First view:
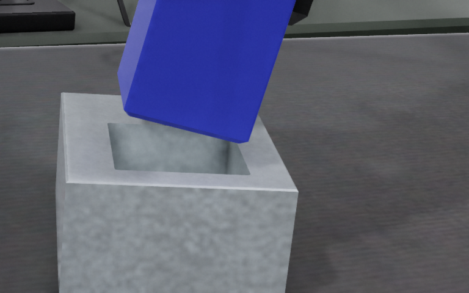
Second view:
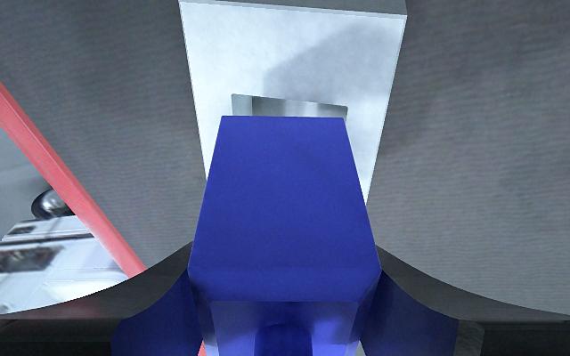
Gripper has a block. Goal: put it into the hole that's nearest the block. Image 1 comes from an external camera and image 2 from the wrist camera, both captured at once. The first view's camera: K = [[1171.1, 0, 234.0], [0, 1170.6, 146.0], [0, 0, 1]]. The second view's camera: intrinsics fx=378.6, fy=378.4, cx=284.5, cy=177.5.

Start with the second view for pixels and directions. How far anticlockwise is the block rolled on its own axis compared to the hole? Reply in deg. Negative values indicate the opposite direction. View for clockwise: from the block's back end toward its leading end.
-1
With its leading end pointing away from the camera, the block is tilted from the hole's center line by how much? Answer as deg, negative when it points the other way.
3
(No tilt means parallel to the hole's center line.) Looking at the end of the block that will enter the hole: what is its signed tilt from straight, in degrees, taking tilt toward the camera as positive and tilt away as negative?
-3°
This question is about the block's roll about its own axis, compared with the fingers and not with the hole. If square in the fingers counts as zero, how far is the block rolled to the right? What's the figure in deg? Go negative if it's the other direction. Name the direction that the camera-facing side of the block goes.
0
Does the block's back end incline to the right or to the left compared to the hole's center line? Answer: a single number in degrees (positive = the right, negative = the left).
11
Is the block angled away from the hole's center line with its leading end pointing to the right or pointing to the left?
left
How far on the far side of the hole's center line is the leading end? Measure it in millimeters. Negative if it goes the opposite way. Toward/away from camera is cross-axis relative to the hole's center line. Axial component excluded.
-2.5
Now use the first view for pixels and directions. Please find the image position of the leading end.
(179, 111)
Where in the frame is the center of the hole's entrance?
(176, 147)
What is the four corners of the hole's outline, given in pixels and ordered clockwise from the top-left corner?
(107, 122), (230, 128), (251, 175), (114, 169)
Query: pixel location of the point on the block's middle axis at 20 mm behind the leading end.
(195, 60)
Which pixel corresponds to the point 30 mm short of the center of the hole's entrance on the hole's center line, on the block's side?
(183, 70)
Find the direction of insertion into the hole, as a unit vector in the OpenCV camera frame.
[-0.11, 0.93, 0.34]
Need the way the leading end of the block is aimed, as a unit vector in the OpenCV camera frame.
[-0.30, 0.91, 0.29]
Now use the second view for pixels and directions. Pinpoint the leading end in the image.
(281, 162)
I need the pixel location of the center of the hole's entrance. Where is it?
(287, 148)
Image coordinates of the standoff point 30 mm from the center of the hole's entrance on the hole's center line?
(272, 193)
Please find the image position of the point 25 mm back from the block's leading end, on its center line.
(281, 204)
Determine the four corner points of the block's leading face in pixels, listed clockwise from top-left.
(222, 113), (342, 115), (329, 201), (230, 200)
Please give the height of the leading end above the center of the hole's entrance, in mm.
13.5
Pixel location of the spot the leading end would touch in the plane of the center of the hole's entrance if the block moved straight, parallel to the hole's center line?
(287, 143)
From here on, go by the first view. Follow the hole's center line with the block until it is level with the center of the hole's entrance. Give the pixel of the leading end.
(175, 145)
